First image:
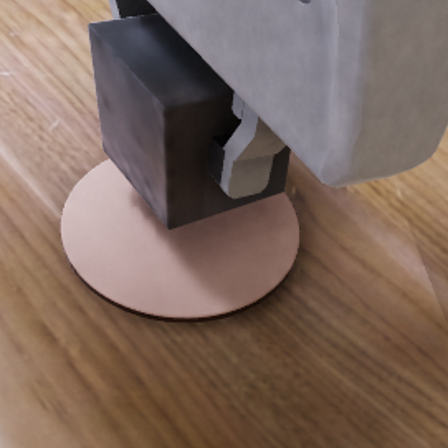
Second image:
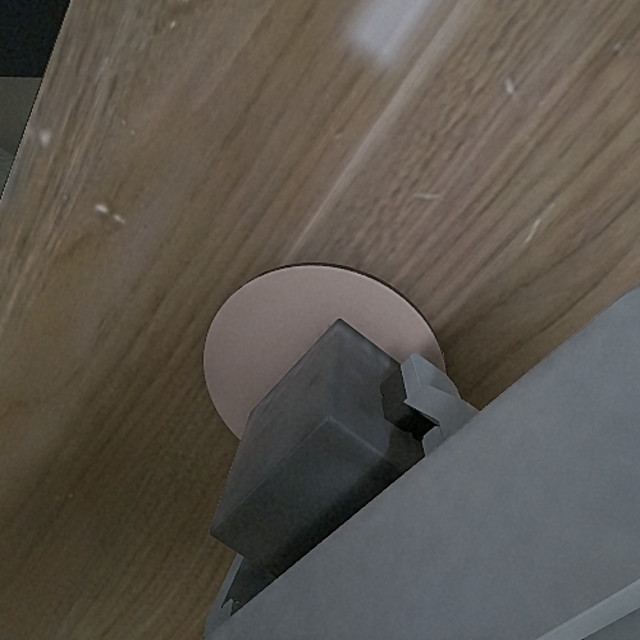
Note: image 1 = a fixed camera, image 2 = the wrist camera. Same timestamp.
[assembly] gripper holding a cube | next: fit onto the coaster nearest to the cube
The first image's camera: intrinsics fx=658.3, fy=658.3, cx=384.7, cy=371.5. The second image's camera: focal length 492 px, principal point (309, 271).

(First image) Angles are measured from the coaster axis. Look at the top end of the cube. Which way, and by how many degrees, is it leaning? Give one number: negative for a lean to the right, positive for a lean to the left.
-2°
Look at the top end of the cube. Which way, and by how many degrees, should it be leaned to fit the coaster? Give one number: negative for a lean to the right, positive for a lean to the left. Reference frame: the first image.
+2°
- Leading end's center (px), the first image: (195, 172)
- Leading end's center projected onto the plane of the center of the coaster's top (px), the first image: (196, 199)
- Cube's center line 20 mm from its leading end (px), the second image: (350, 448)
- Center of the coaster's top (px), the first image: (185, 223)
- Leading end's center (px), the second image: (351, 410)
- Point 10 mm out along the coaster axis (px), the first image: (184, 206)
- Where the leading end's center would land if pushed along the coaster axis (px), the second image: (356, 385)
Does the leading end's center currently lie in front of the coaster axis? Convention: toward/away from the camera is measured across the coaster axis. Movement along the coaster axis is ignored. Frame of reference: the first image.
No
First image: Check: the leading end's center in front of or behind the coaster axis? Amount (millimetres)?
Behind, 13.7 mm
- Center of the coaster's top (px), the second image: (319, 382)
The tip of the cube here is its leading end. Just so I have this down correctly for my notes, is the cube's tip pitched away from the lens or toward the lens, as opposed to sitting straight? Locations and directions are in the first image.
Toward
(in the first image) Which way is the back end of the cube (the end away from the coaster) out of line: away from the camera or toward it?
Away from the camera
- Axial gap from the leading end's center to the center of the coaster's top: 16.1 mm
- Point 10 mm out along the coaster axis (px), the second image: (314, 396)
